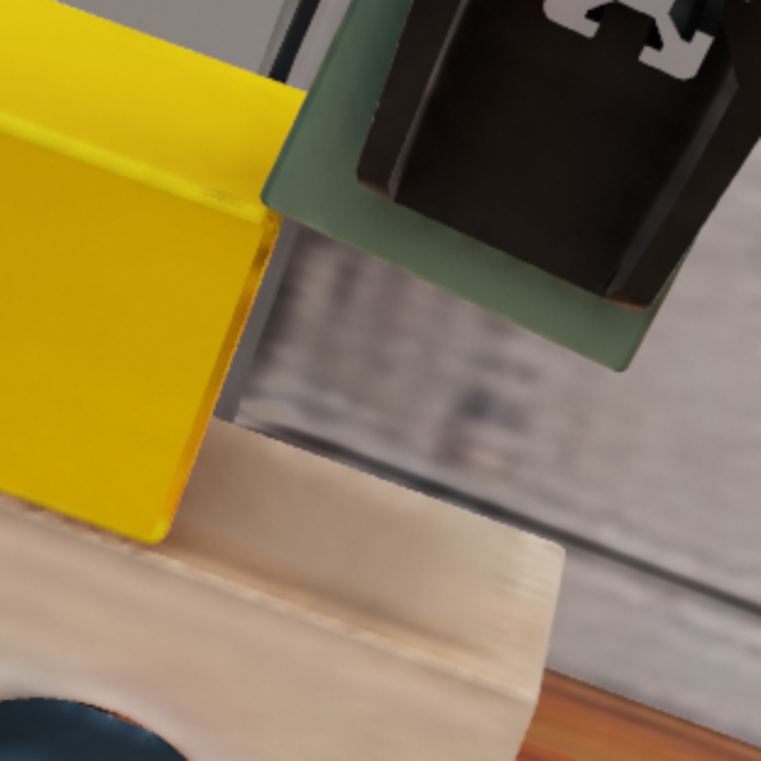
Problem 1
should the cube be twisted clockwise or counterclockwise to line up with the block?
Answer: counterclockwise
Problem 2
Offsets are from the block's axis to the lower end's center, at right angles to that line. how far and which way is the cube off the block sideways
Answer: 2.0 mm left
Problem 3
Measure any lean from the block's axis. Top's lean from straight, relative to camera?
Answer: 13° toward the camera.
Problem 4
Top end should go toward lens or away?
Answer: away
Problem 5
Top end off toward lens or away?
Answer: toward
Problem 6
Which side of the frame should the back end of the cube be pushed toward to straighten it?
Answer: Left
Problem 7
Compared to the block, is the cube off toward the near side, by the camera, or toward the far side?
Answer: Toward the near side, 2.5 mm.
